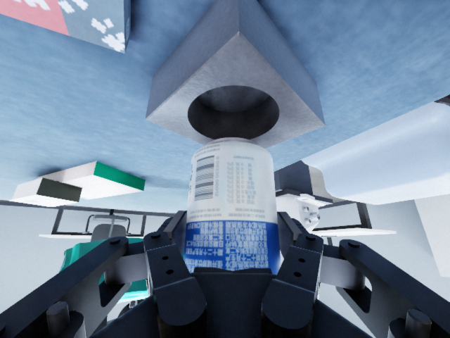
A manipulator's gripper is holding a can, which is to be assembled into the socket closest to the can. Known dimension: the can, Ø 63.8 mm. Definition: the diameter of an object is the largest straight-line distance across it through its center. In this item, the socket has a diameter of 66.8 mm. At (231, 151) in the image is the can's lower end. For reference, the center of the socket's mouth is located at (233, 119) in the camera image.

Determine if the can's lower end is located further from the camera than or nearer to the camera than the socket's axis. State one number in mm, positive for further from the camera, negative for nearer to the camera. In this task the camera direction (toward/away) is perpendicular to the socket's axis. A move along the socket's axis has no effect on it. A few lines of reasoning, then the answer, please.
Leading end at (231, 151), socket at (233, 119)
Gap along the axis ≈ 16.0 mm
Pushed straight in, it lands at (231, 134)
Its miss has a component of 15.3 px further from the camera
Scale that way ≈ 0.7 px/mm
Offset = 15.3 / 0.7 = 21.9 mm
Final answer: 21.9
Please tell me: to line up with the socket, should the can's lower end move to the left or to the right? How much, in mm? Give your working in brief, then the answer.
Leading end at (231, 151), socket at (233, 119)
Gap along the axis ≈ 16.0 mm
Pushed straight in, it lands at (231, 134)
Its miss has a component of 1.7 px to the left
Scale that way ≈ 1.26 px/mm
Offset = 1.7 / 1.26 = 1.3 mm
Final answer: Right, 1.3 mm
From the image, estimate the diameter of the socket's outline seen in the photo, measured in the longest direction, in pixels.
92 px
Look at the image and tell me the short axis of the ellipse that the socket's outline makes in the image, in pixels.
56 px
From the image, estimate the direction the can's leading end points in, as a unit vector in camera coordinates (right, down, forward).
[0.01, -0.94, 0.35]
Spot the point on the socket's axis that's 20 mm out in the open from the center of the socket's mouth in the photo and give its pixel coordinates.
(233, 143)
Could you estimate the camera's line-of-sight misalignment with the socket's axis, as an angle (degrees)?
55 deg
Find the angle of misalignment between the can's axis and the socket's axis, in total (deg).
1 deg
